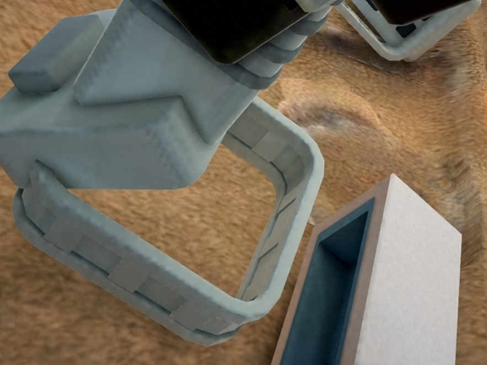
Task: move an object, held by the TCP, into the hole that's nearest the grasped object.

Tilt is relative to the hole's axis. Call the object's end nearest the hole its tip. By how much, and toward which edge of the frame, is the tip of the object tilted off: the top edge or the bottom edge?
5° toward the top edge

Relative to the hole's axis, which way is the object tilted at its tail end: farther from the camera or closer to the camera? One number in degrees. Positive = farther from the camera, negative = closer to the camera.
3

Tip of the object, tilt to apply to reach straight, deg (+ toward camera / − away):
-3°

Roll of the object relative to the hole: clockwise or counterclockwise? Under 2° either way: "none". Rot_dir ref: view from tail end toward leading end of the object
clockwise

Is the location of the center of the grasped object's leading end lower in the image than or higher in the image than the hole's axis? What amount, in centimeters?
0.71 cm higher

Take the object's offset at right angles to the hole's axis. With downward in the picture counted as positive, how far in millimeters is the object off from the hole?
-7.1 mm

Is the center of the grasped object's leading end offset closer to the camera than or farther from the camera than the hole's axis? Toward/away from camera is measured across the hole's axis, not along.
farther

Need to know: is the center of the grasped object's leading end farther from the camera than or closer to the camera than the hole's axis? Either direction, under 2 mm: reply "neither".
farther
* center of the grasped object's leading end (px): (283, 247)
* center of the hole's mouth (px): (321, 308)
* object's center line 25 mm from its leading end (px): (218, 204)
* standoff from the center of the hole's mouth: 2.03 cm
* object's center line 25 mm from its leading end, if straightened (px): (223, 199)
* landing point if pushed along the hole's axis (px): (329, 285)
